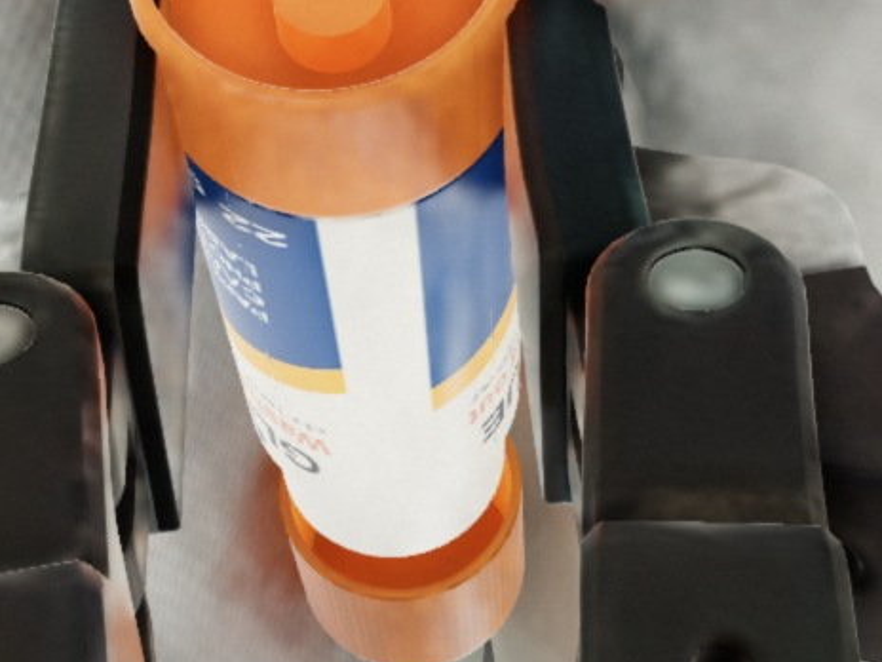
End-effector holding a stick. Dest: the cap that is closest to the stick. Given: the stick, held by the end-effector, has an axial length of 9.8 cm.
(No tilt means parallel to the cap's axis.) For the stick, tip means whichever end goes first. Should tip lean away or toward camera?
toward
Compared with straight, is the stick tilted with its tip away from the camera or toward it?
It's tilted with its tip away from the camera.
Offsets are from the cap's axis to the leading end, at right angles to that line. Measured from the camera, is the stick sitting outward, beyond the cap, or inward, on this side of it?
Inward
